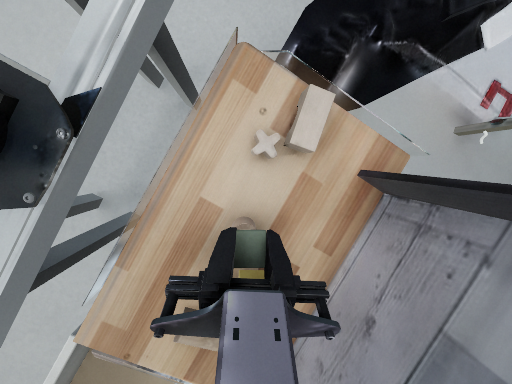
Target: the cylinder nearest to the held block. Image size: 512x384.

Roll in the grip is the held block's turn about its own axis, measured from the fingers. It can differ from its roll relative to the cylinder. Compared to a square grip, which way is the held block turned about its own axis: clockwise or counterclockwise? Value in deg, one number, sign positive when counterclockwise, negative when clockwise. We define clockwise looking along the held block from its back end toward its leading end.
2

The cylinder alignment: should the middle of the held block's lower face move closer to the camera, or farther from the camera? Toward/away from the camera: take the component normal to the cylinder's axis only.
farther

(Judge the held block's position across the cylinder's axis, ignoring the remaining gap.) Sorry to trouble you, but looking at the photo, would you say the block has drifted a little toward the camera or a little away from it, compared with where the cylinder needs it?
toward

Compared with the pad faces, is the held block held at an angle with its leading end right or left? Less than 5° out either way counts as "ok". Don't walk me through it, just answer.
ok

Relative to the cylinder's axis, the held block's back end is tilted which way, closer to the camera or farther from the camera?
closer

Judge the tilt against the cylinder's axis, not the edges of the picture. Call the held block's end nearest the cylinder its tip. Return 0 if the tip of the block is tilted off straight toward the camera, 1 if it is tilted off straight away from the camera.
1
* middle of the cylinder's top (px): [244, 236]
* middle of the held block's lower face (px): [247, 245]
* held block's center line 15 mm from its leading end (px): [248, 247]
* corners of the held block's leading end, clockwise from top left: [232, 229], [262, 229], [261, 262], [231, 262]
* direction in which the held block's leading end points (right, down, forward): [-0.09, 0.16, 0.98]
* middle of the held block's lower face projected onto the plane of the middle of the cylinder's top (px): [245, 233]
